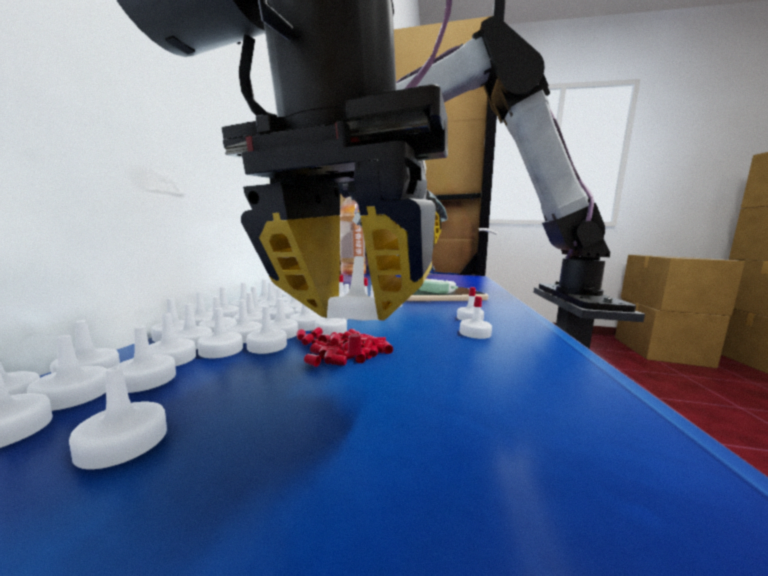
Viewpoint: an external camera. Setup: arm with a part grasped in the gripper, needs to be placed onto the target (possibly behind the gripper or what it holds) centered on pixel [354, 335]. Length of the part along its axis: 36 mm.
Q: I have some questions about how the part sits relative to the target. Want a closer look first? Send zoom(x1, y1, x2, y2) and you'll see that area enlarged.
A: zoom(300, 270, 400, 370)
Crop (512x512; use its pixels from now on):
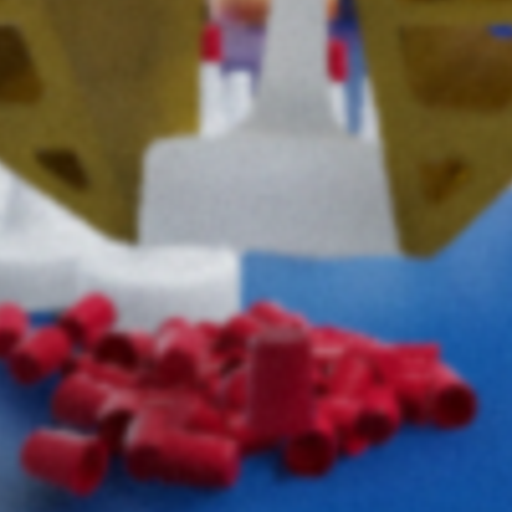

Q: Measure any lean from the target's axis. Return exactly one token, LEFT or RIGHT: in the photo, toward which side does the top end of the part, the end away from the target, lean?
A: RIGHT

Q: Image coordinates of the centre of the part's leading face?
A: (285, 249)

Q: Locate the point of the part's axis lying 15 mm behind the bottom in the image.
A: (292, 115)

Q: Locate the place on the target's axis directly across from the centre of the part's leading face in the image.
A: (283, 245)

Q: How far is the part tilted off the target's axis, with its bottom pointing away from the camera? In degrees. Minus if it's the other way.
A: -15

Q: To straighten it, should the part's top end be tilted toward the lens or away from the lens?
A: Toward the lens, 15 degrees.

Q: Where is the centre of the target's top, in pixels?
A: (281, 335)

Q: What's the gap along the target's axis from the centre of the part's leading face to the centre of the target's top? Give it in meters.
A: 0.0106 m

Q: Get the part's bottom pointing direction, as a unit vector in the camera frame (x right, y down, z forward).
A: [-0.05, 0.99, -0.09]

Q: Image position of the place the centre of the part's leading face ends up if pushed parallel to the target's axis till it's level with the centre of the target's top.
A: (283, 341)

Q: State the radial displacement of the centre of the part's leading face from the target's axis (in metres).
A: 0.0020
